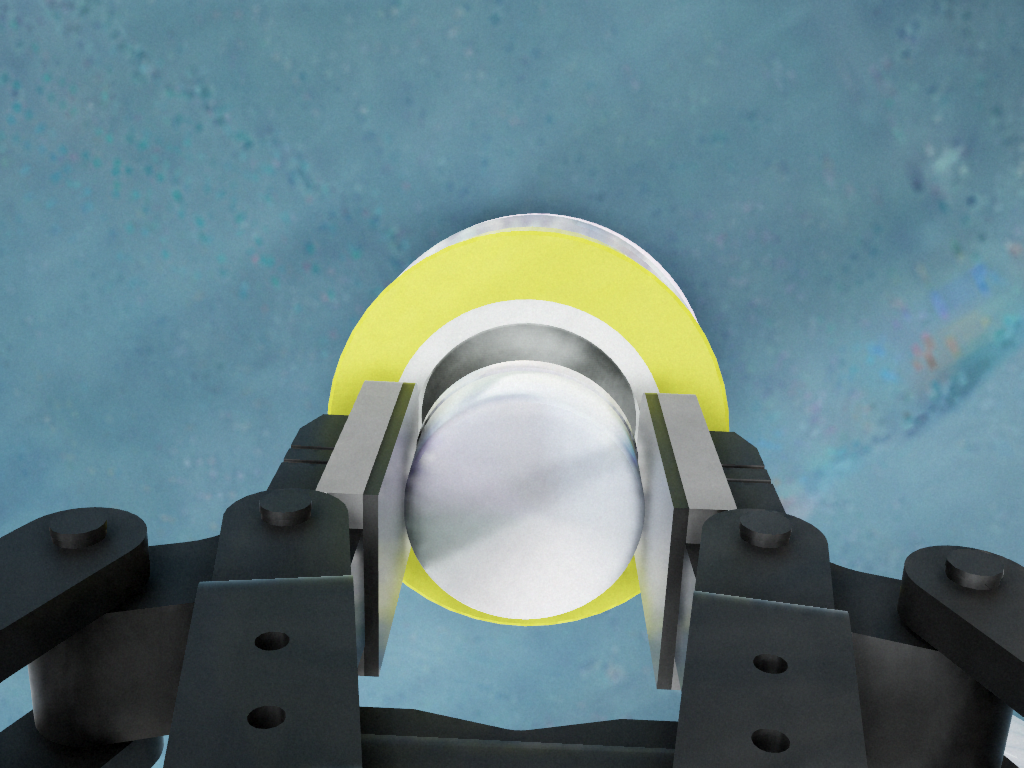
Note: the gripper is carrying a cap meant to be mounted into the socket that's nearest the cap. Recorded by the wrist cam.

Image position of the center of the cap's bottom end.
[526, 460]
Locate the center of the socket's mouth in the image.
[527, 434]
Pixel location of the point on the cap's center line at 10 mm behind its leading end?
[525, 487]
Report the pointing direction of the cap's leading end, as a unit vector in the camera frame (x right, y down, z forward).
[0.03, -0.29, 0.96]
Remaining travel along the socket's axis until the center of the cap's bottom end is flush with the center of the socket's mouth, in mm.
Hard to tell from nearly end-on: probably 0 to 10 mm. A look from the side would settle it.
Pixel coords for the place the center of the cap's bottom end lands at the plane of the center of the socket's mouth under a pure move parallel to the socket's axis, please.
[526, 457]
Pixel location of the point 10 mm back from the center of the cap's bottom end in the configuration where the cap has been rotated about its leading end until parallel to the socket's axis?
[525, 476]
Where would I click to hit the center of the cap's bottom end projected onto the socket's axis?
[526, 437]
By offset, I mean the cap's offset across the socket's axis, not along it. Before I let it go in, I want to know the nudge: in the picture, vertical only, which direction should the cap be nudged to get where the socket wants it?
Up
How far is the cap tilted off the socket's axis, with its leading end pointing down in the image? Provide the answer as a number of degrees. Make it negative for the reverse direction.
-8.1
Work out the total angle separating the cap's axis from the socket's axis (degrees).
8.1
